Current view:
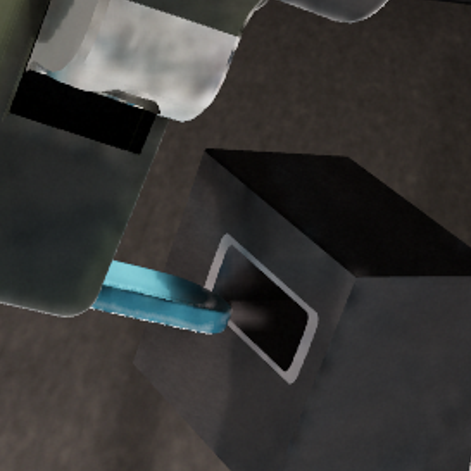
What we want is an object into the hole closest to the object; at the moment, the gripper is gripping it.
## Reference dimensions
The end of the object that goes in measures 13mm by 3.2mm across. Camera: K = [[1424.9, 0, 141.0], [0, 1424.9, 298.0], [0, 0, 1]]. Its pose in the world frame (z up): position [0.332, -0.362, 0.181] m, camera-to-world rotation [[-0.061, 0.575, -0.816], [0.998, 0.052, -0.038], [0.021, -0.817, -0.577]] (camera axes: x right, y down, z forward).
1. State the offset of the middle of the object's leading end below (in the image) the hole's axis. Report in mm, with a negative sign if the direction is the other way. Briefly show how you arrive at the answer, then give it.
Leading end at [223, 311], hole at [257, 306]
Gap along the axis ≈ 4.5 mm
Pushed straight in, it lands at [250, 310]
Its miss has a component of 3.5 px toward the bottom of the picture
Scale that way ≈ 7.65 px/mm
Offset = 3.5 / 7.65 = 0.5 mm
Final answer: 0.5
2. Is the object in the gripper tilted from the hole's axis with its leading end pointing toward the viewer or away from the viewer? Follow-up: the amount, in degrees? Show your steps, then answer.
If it were straight, the object would be seen about 52° from end-on
It's seen about 57° from end-on
Its back end leans 57 - 52 = 5° away from the viewer, so its leading end points toward the viewer
Final answer: 5° toward
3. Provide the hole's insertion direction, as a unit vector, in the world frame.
[-0.53, 0.79, -0.30]
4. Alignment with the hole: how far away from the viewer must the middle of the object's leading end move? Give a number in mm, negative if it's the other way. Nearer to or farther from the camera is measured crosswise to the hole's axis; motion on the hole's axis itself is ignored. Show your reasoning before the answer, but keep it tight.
Leading end at [223, 311], hole at [257, 306]
Gap along the axis ≈ 4.5 mm
Pushed straight in, it lands at [250, 310]
Its miss has a component of 7.6 px away from the viewer
Scale that way ≈ 4.89 px/mm
Offset = 7.6 / 4.89 = 1.6 mm
Final answer: -1.6
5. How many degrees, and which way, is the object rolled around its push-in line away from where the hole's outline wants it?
7° counterclockwise.
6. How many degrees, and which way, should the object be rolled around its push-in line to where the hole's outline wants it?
7° clockwise.
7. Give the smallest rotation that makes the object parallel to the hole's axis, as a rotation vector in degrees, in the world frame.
[5, 7, 9]
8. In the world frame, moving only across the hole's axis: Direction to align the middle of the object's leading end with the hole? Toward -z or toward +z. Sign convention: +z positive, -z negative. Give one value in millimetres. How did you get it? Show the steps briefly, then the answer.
Move toward the bottom of the picture ≈ -0.5 mm, along [0.58, 0.08, -0.81]
Move away from the viewer ≈ -1.6 mm, along [-0.62, -0.60, -0.50]
z: -0.5 × -0.81 + -1.6 × -0.5 = 1.2 mm
Final answer: 1.2
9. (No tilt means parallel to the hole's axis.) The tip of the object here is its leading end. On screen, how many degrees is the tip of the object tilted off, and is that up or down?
12°, down
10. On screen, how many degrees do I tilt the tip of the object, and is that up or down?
12°, up
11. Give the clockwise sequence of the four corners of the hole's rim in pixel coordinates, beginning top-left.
[229, 241], [311, 315], [287, 375], [208, 299]
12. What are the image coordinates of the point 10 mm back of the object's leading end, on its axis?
[158, 296]
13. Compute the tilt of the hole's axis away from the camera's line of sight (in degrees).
50
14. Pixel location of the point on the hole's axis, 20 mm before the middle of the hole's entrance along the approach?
[131, 309]
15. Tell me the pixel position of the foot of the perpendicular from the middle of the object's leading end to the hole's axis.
[230, 307]
